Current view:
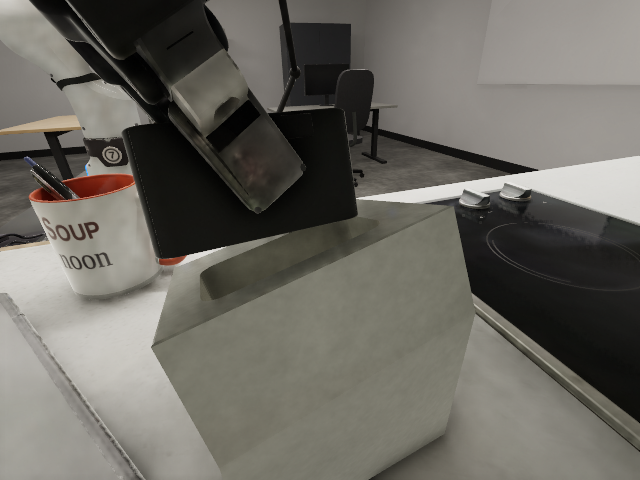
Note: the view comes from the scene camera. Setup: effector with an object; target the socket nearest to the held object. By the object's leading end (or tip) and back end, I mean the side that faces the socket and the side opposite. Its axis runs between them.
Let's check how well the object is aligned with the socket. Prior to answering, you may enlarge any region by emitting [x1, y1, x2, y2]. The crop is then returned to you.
[80, 90, 470, 480]
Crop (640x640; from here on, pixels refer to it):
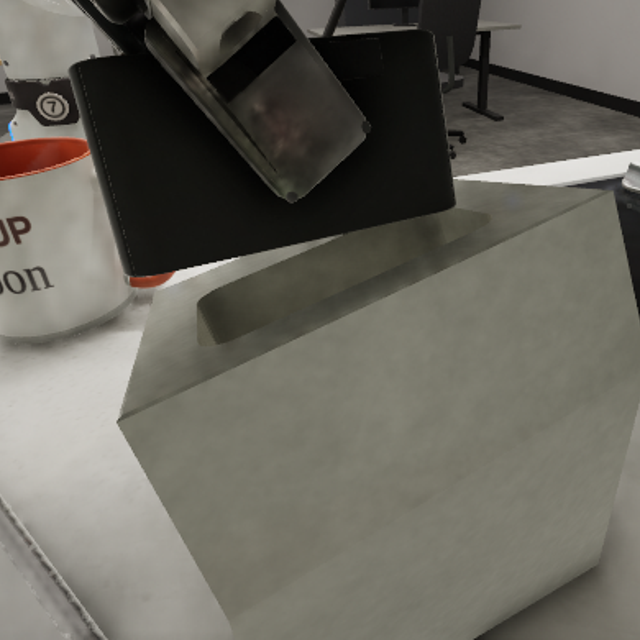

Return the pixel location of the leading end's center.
[293, 229]

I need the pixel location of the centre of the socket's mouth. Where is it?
[337, 260]

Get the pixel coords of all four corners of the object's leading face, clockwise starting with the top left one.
[141, 248], [395, 196], [470, 206], [119, 284]

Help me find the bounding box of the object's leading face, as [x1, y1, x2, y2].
[119, 196, 470, 284]

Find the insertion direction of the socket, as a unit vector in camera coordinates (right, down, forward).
[0.31, 0.91, 0.28]

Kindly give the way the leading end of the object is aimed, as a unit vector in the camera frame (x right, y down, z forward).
[0.16, 0.97, 0.21]

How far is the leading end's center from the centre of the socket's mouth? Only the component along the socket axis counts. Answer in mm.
13 mm

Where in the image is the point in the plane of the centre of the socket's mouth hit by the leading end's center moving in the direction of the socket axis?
[311, 273]

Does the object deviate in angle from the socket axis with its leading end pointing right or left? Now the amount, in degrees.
10 degrees left

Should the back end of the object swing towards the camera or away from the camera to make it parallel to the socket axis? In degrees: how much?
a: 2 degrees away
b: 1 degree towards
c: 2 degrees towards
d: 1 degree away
c

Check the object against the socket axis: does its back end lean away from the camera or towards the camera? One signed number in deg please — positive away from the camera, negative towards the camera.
2

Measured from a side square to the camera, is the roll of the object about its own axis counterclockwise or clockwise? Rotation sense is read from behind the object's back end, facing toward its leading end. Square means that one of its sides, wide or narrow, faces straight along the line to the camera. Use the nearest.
counterclockwise
